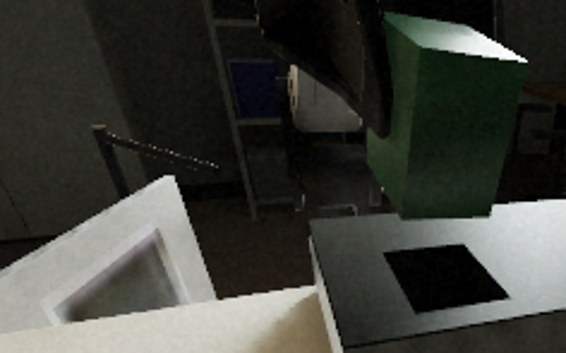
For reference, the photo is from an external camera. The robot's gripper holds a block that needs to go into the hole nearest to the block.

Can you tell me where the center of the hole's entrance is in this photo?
x=442, y=273

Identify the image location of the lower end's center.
x=425, y=188

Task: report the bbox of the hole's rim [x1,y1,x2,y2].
[382, 243, 511, 314]

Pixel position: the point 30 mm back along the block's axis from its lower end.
x=441, y=75

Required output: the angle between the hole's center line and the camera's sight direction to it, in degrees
62 degrees

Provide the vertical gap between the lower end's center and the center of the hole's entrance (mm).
25 mm

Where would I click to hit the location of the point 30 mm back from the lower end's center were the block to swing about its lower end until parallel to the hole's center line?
x=426, y=71

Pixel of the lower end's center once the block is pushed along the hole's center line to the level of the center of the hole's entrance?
x=424, y=263

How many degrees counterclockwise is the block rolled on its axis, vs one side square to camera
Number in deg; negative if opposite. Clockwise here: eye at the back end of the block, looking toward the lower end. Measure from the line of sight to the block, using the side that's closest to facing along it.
23

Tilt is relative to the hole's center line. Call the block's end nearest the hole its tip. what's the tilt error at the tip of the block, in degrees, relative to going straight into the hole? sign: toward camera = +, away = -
-6°

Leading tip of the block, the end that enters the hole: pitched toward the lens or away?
Away

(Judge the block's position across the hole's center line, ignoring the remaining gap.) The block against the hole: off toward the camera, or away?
away

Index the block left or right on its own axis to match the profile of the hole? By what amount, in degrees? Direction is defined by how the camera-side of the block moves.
Left, 3 degrees

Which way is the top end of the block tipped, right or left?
It's tipped right.

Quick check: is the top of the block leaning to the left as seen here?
No.
